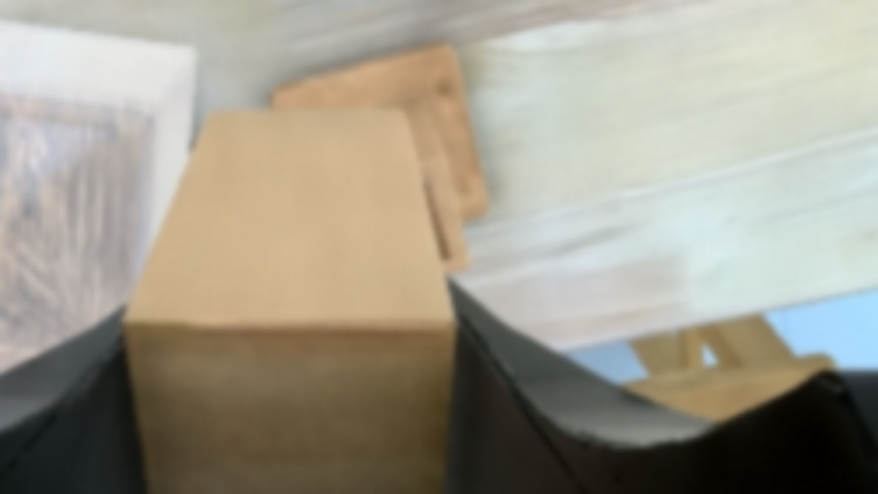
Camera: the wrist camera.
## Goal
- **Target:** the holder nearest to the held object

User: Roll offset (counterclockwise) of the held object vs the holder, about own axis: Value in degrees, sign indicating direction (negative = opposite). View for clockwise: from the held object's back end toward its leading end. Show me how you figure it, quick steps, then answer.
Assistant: Across its leading end, its midline runs from (214, 199) to (403, 198)
Matched to the holder, that would run from (219, 221) to (400, 175)
So it's rolled about 15° clockwise
Answer: -15
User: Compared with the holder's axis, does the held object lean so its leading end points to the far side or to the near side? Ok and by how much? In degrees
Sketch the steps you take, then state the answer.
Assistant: If it were straight, the held object would be seen about 23° from end-on
It's seen about 26° from end-on
Its back end leans 26 - 23 = 3° to the far side, so its leading end points to the near side
Answer: 3° to the near side
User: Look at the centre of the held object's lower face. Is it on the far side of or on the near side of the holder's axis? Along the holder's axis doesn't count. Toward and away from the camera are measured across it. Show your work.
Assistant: Leading end at (308, 199), holder at (394, 230)
Gap along the axis ≈ 7.7 mm
Pushed straight on, it lands at (309, 186)
Its miss has a component of 49.6 px to the near side
Scale that way ≈ 3.9 px/mm
Offset = 49.6 / 3.9 = 12.7 mm
Answer: Near side
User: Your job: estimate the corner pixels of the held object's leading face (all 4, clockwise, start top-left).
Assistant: (207, 109), (406, 107), (400, 279), (220, 280)
